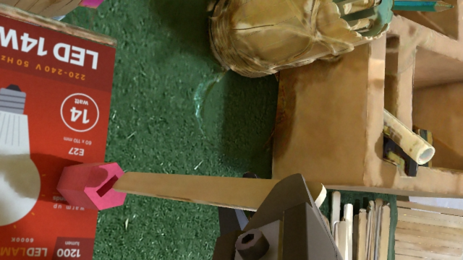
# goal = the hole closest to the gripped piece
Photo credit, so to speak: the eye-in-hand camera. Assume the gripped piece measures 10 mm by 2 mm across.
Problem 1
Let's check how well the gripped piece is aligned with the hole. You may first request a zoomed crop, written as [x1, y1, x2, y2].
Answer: [70, 140, 170, 240]
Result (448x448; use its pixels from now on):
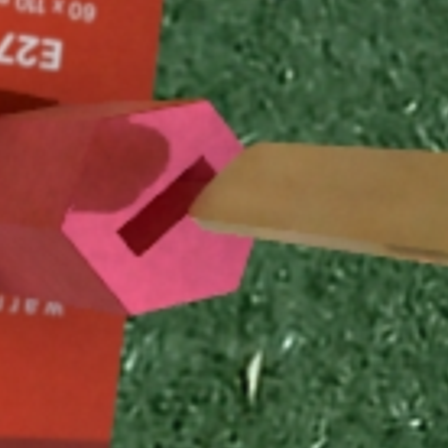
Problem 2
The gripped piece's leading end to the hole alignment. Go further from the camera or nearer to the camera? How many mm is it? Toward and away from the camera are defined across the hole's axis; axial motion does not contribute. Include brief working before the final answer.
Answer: Leading end at [220, 185], hole at [170, 206]
Gap along the axis ≈ 7.5 mm
Pushed straight in, it lands at [190, 184]
Its miss has a component of 18.2 px further from the camera
Scale that way ≈ 9.55 px/mm
Offset = 18.2 / 9.55 = 1.9 mm
=> Nearer, 1.9 mm
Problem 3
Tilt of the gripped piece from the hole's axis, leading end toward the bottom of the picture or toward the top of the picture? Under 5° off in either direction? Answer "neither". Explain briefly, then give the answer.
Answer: Leading end at [220, 185]
30 mm back along its center line: [354, 198]
If it were straight, that would be at [359, 192]
The difference has a component of 6.8 px toward the bottom of the picture
At about 11.67 px/mm, that's 6.8 / 11.67 = 0.6 mm
Its rear end leans asin(0.6 / 30) = 1° that way, so its leading end points toward the top of the picture
=> neither
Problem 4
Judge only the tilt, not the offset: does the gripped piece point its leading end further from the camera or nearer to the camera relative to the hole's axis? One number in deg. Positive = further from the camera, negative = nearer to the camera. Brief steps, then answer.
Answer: If it were straight, the gripped piece would be seen about 23° from end-on
It's seen about 22° from end-on
Its rear end leans 23 - 22 = 1° nearer to the camera, so its leading end points further from the camera
=> 1
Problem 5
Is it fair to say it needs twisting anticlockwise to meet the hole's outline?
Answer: No
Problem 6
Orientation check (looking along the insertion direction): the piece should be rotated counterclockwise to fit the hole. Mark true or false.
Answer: False
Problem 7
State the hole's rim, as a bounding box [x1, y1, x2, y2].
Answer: [115, 154, 223, 258]
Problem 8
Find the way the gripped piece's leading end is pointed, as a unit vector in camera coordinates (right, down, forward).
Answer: [-0.57, 0.05, 0.82]
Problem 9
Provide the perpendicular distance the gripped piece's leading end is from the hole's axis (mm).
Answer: 3.0 mm
